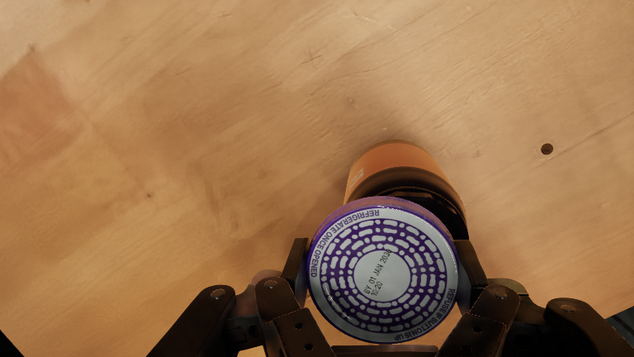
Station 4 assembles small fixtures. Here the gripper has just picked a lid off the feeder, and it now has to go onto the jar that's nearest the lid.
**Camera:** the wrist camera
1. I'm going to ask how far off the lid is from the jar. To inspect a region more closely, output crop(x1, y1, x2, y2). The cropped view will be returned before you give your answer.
crop(220, 77, 500, 357)
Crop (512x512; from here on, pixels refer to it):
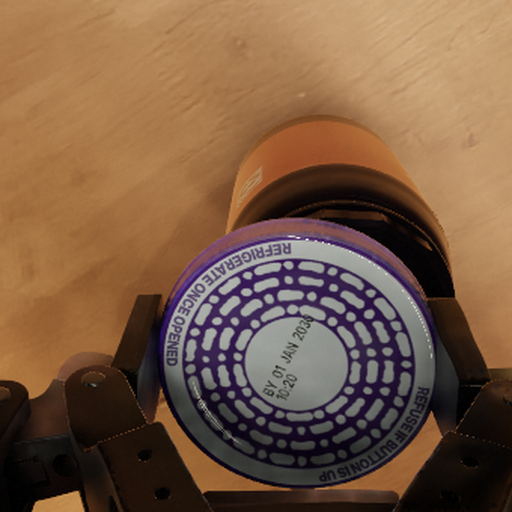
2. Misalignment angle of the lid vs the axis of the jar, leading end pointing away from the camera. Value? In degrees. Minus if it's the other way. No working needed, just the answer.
+1
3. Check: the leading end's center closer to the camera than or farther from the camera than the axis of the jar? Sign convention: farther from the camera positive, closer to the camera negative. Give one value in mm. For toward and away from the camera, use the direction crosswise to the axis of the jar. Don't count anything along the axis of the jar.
-5.0
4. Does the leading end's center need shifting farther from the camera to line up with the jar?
yes
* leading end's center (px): (295, 348)
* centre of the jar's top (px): (344, 319)
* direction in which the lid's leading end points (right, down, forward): [0.13, -0.25, 0.96]
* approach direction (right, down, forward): [0.12, -0.26, 0.96]
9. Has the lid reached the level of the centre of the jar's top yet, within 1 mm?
no
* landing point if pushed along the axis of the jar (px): (292, 308)
